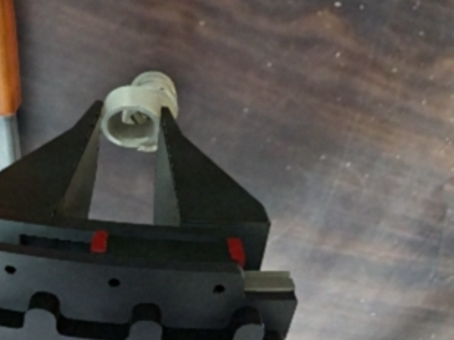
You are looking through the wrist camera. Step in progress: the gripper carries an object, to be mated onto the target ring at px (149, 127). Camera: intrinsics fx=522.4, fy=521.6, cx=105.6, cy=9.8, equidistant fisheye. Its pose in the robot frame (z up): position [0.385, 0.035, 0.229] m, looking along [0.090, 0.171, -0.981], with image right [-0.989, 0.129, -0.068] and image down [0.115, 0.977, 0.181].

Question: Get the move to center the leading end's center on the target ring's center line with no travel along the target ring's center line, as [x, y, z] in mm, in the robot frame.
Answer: [-4.7, 12.8, 0.0]

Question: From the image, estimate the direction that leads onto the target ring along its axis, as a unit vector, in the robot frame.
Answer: [0.00, 0.00, -1.00]

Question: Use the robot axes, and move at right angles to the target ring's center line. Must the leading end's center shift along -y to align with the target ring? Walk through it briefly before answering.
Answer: Move right ≈ 6.2 mm, along [-0.99, 0.12, 0.00]
Move to the far side ≈ 12.1 mm, along [0.12, 0.99, 0.00]
y: 6.2 × 0.12 + 12.1 × 0.99 = 12.7 mm
Final answer: No

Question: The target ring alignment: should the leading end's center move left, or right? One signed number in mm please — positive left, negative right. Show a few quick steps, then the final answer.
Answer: Leading end at [132, 107], target ring at [149, 127]
Gap along the axis ≈ 9.9 mm
Pushed straight on, it lands at [133, 98]
Its miss has a component of 15.9 px left
Scale that way ≈ 2.59 px/mm
Offset = 15.9 / 2.59 = 6.1 mm
Final answer: -6.1

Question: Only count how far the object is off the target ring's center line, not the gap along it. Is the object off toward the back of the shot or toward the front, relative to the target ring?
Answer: Toward the front

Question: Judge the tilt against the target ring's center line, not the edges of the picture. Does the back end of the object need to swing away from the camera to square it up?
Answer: No

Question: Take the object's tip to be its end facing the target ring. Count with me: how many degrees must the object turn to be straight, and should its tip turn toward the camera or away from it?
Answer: 22 degrees, away from the camera.
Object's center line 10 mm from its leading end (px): [131, 126]
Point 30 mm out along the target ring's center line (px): [149, 162]
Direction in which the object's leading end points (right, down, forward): [0.10, -0.53, 0.84]
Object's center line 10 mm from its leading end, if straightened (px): [132, 117]
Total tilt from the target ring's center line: 22 degrees
